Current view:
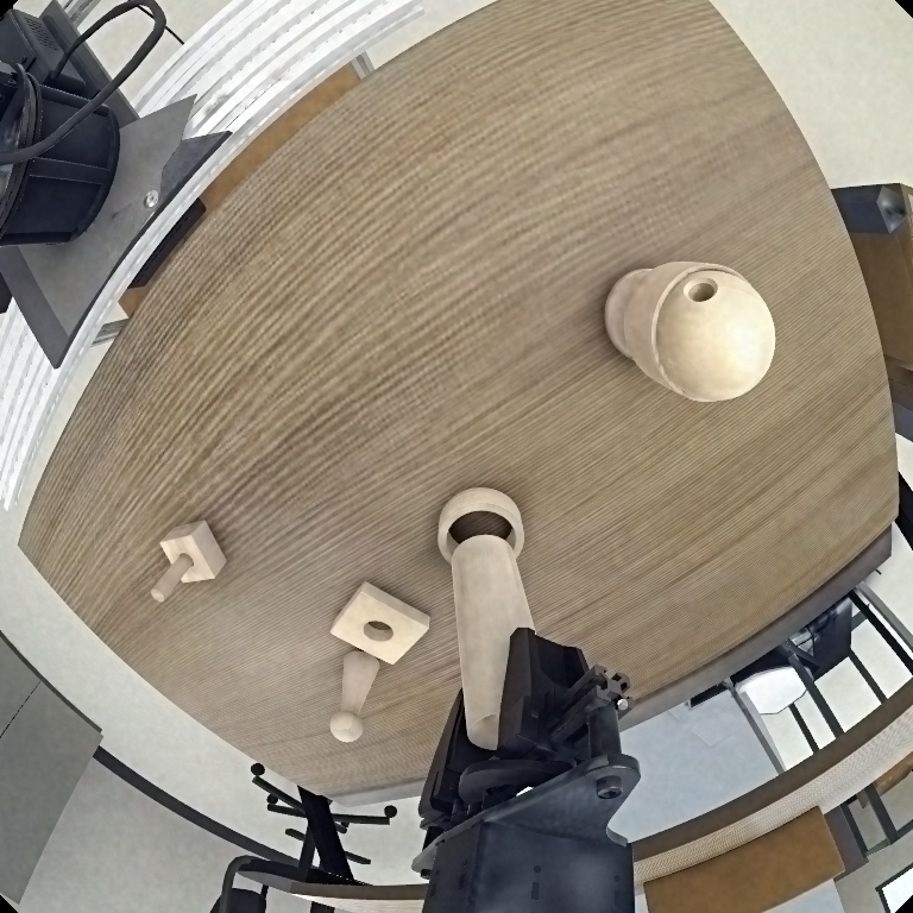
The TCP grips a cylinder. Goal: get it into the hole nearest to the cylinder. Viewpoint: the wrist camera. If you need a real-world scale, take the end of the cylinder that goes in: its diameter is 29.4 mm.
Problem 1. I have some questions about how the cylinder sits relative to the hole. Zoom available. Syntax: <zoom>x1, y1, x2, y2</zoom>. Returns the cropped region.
<zoom>380, 430, 630, 680</zoom>
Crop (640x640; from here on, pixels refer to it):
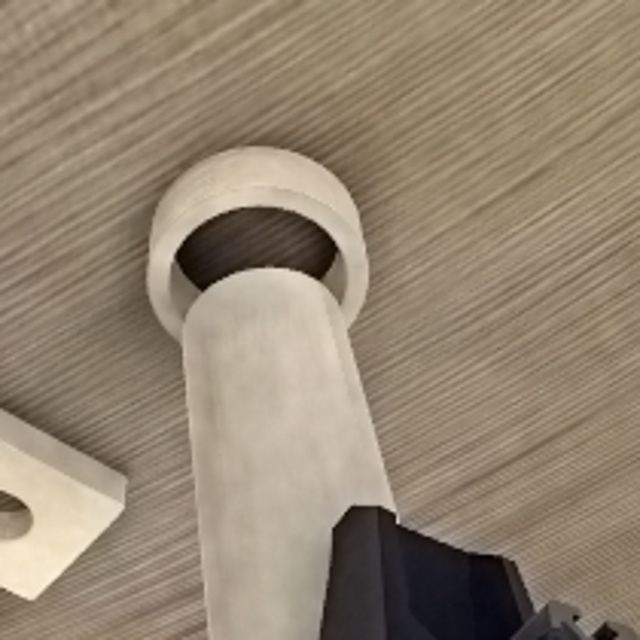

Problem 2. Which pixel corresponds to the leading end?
(262, 329)

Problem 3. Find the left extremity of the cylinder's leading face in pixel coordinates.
(181, 337)

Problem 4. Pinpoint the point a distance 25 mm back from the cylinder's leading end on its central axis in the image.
(279, 424)

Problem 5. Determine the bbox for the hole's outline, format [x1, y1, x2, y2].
[169, 207, 346, 353]

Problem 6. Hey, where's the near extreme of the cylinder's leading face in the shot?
(259, 265)

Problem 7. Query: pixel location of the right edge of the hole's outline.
(347, 278)

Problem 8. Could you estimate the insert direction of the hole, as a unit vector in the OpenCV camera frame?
[0.02, -0.40, 0.92]

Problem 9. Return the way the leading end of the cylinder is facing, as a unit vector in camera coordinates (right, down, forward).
[-0.07, -0.44, 0.90]

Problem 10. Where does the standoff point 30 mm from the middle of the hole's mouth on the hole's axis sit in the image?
(262, 387)

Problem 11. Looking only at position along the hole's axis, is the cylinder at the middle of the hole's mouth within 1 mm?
no

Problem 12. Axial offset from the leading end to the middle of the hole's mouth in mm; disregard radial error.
6.7 mm

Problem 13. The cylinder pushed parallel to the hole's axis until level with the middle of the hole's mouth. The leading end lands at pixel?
(261, 308)

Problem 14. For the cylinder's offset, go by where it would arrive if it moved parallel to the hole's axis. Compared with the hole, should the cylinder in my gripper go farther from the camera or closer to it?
It should go closer to the camera.

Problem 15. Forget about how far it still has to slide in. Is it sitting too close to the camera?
No

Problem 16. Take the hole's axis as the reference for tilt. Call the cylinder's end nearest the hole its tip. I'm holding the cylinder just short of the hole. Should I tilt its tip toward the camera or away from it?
Away from the camera.
